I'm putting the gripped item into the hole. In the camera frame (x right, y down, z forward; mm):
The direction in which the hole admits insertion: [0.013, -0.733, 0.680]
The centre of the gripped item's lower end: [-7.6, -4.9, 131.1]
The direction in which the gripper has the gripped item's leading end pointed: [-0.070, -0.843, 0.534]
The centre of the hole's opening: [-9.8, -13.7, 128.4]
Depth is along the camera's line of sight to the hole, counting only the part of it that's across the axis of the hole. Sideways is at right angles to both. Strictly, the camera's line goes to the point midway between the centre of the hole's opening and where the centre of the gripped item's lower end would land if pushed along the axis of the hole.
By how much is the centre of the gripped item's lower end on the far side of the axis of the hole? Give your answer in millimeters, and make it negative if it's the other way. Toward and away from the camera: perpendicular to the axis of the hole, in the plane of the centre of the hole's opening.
+7.6
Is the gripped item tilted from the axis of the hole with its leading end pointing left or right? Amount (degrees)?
left, 6°
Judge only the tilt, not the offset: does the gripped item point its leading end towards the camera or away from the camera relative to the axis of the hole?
towards
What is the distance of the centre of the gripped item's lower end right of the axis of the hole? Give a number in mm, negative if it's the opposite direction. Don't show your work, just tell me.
+3.1
